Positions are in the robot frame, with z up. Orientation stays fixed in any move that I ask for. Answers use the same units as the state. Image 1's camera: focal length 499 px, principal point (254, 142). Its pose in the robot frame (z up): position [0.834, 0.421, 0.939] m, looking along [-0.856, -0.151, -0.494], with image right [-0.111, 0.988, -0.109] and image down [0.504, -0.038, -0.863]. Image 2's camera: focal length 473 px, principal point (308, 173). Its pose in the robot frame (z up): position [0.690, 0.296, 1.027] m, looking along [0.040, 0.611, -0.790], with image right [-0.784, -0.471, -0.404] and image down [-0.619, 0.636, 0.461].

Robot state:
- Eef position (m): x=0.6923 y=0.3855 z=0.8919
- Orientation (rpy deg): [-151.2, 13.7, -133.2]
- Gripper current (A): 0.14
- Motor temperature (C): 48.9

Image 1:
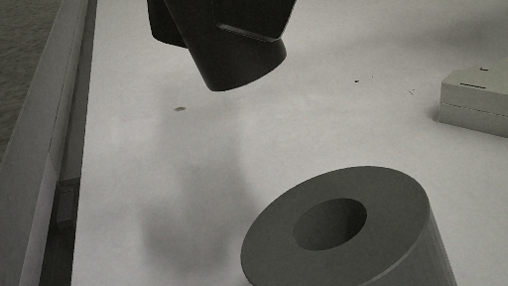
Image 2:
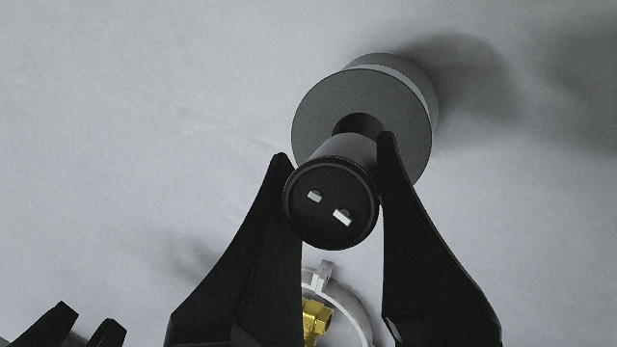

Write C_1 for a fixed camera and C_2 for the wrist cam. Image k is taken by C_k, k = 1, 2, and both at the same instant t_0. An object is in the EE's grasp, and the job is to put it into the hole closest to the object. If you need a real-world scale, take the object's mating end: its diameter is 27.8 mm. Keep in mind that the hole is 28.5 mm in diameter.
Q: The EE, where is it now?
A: x=0.6923 y=0.3855 z=0.8919
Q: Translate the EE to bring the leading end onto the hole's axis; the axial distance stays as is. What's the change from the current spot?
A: x=0.0021 y=0.0041 z=0.0014
